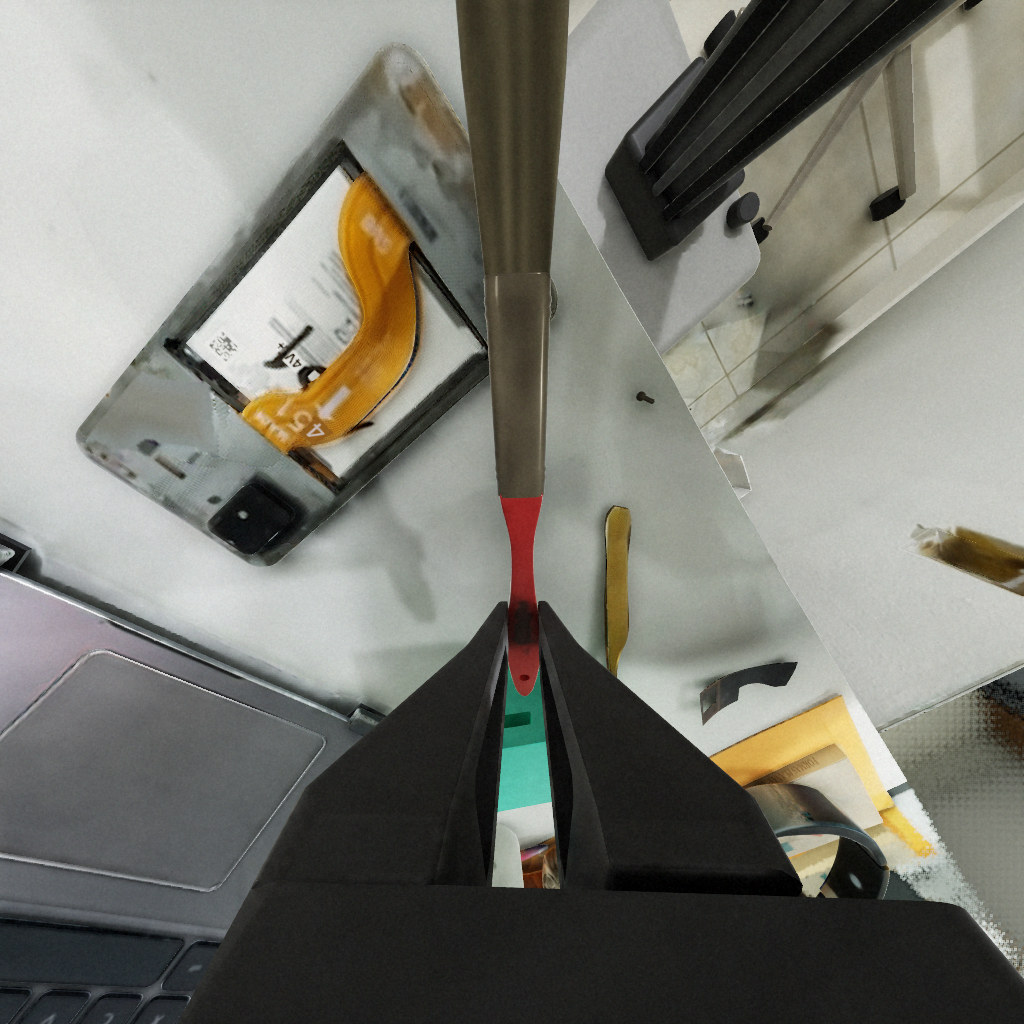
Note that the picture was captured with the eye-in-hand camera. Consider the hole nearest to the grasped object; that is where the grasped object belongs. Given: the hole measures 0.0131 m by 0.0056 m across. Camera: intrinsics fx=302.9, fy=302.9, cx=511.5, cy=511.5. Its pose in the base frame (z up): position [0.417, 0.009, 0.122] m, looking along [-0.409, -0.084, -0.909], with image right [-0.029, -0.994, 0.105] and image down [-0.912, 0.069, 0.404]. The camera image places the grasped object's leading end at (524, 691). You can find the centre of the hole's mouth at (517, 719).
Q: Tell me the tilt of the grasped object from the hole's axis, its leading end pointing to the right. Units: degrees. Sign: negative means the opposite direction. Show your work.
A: Leading end at (524, 691)
50 mm back along its center line: (522, 611)
If it were straight, that would be at (522, 597)
The difference has a component of 0.6 px to the left
At about 2.85 px/mm, that's 0.6 / 2.85 = 0.2 mm
Its back end leans asin(0.2 / 50) = 0° that way
=> 0

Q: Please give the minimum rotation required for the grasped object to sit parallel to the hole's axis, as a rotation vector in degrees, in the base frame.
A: [0, 7, -1]

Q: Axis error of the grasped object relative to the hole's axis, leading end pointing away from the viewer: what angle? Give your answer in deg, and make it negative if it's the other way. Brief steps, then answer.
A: If it were straight, the grasped object would be seen about 35° from end-on
It's seen about 28° from end-on
Its back end leans 35 - 28 = 7° toward the viewer, so its leading end points away from the viewer
=> 7

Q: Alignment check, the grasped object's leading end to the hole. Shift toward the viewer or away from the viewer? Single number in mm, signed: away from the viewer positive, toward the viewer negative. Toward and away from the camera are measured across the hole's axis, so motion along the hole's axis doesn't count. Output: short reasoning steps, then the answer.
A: Leading end at (524, 691), hole at (517, 719)
Gap along the axis ≈ 16.5 mm
Pushed straight in, it lands at (524, 715)
Its miss has a component of 3.9 px away from the viewer
Scale that way ≈ 2.3 px/mm
Offset = 3.9 / 2.3 = 1.7 mm
=> -1.7

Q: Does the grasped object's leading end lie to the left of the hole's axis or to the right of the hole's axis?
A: right

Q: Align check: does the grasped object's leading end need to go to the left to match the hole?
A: yes

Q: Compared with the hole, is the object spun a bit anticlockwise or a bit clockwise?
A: clockwise

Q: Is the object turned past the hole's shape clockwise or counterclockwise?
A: clockwise

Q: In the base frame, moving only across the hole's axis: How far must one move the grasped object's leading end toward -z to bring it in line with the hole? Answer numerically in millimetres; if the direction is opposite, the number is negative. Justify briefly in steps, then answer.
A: Move to the right ≈ -3.6 mm, along [0.00, -0.99, 0.11]
Move away from the viewer ≈ -1.7 mm, along [0.00, -0.11, -0.99]
z: -3.6 × 0.11 + -1.7 × -0.99 = 1.3 mm
=> -1.3

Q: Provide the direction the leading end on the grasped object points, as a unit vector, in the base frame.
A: [-0.99, -0.02, -0.13]

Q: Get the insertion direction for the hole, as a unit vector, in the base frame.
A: [-1.00, 0.00, 0.00]

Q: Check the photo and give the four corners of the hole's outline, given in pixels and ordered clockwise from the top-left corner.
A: (501, 715), (530, 711), (532, 723), (503, 728)

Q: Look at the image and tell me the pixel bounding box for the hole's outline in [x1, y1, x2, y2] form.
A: [501, 711, 532, 728]

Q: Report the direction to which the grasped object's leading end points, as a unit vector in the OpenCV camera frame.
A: [0.03, 0.85, 0.52]

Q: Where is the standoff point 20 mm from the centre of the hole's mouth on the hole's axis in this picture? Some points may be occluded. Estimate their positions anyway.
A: (516, 689)

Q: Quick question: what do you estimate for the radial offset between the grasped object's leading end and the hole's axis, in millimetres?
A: 3.9
